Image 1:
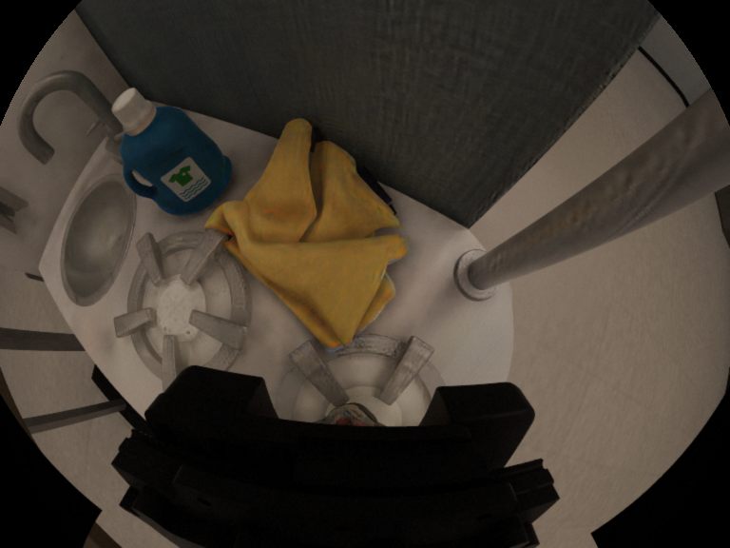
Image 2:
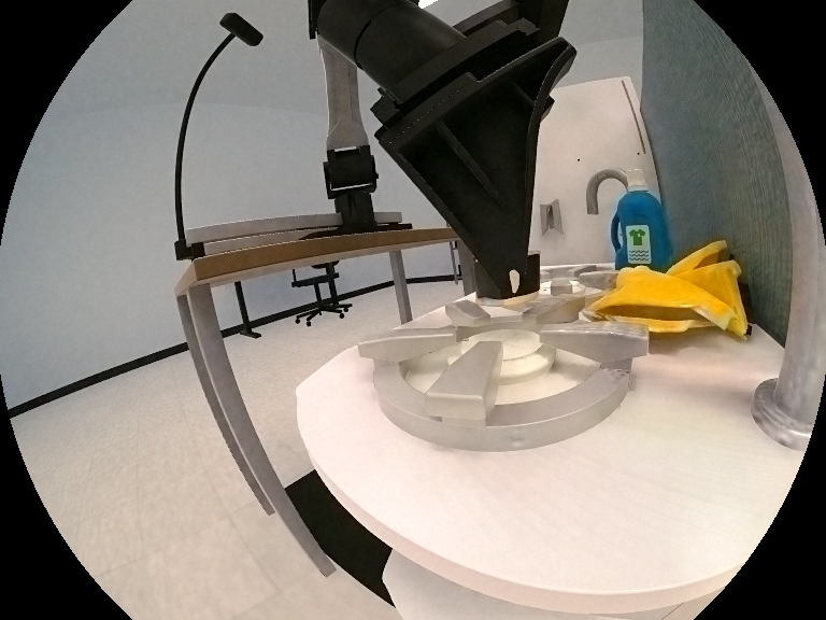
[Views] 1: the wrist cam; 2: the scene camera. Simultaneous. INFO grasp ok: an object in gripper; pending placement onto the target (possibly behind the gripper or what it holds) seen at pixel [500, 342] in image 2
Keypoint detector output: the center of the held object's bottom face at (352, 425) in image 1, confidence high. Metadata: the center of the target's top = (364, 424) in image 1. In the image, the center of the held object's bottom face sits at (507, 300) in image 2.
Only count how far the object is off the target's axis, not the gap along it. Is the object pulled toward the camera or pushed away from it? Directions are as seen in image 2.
pushed

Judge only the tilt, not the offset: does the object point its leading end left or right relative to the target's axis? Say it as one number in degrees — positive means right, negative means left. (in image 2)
1

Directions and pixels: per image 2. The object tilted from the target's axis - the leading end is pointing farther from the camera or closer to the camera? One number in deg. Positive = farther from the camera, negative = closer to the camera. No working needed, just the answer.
-1

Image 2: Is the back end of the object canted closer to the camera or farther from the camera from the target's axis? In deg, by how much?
Farther, 1 degree

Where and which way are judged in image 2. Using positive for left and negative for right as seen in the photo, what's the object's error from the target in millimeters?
-5.1 mm

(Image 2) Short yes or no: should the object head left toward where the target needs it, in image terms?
Yes
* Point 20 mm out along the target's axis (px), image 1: (365, 434)
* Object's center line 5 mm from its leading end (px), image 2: (506, 290)
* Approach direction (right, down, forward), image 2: [0.16, 0.97, 0.20]
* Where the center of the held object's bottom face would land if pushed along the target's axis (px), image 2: (510, 335)
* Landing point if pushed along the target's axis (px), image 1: (352, 416)
